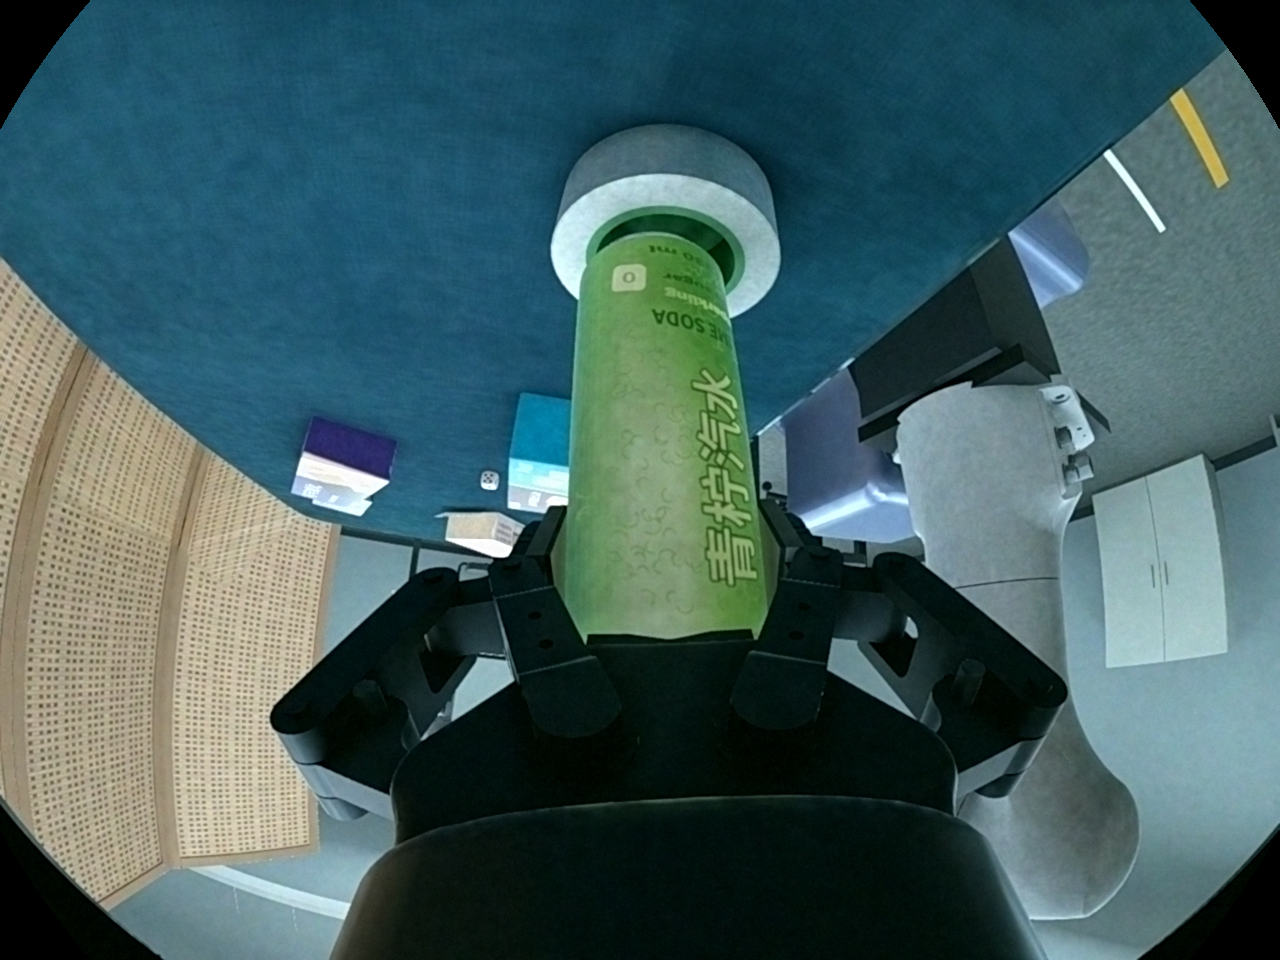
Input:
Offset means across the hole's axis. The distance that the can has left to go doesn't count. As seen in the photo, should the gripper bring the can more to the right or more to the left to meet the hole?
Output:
It should bring it more to the right.

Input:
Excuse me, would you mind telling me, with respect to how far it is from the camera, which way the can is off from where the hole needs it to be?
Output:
Too near the camera

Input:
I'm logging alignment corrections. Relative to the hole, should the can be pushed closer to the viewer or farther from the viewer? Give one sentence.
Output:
It should be pushed farther from the viewer.

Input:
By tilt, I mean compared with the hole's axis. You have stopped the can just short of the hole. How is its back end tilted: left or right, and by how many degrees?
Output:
Right, 5°

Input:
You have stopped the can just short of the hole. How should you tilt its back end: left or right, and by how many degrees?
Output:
Left, 5°

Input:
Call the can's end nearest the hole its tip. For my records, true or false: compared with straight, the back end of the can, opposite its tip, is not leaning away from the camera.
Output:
True

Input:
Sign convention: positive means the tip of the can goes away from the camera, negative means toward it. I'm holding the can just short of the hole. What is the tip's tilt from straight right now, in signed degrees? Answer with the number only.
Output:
6

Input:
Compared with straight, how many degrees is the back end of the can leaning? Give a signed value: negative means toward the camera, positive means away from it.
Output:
-6°
